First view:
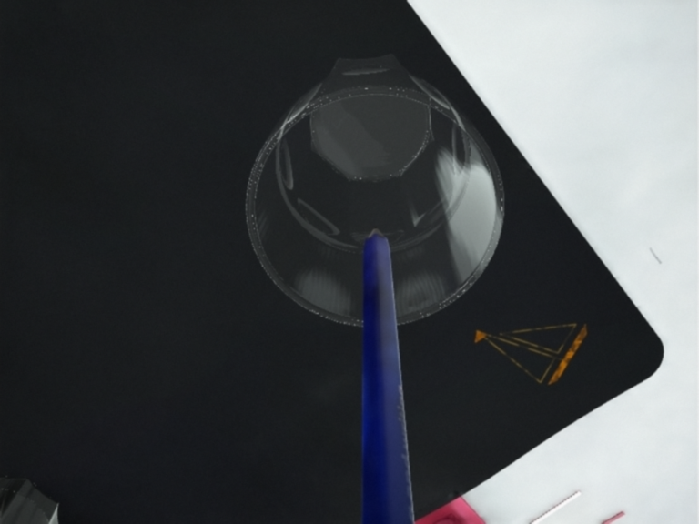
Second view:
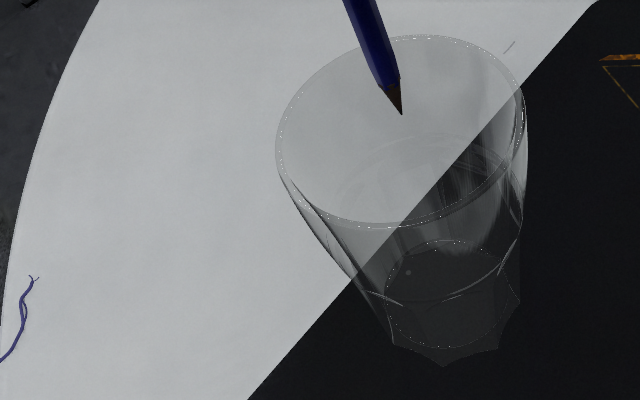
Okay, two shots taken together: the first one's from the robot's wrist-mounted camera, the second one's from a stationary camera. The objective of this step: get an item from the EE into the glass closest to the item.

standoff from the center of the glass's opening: 2 mm
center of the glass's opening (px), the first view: [374, 216]
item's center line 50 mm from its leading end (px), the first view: [378, 296]
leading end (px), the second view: [401, 114]
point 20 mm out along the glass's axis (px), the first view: [376, 242]
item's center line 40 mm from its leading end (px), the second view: [365, 17]

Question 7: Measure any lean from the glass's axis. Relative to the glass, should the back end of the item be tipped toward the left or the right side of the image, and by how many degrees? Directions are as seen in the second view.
Toward the right side, 3 degrees

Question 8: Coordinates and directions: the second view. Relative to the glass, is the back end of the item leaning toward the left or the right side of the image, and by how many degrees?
Toward the left side, 3 degrees
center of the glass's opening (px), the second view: [394, 122]
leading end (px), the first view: [375, 227]
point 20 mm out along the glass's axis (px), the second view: [380, 76]
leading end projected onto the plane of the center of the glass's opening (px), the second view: [402, 118]
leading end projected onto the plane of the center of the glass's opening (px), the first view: [375, 225]
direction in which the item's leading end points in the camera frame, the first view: [0.02, -0.37, 0.93]

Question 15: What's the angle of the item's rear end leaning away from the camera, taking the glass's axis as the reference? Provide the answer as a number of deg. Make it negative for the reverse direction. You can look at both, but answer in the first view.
-3
